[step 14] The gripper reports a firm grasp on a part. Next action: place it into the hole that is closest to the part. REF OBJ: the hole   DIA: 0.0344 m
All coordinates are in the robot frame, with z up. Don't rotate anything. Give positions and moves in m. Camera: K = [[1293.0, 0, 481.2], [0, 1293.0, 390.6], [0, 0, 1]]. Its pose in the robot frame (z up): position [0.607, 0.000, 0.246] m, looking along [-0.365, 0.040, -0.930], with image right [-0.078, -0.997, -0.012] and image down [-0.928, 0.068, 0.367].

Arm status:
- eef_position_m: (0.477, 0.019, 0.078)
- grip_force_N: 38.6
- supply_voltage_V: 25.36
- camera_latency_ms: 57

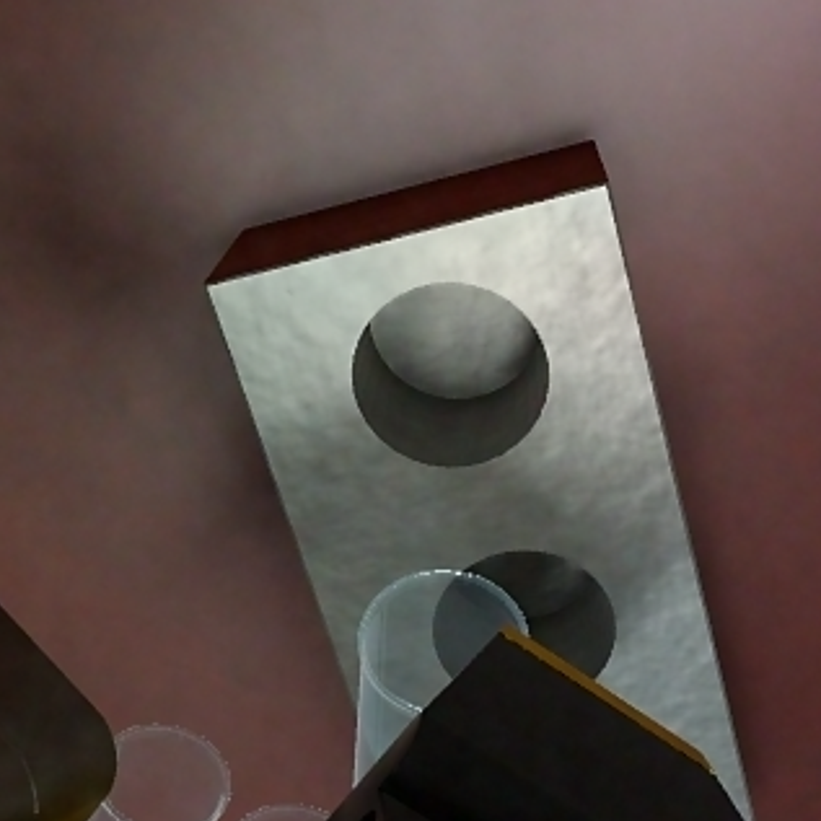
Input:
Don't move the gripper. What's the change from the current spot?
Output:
(0.000, 0.000, 0.000)
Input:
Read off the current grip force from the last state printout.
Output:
38.6 N
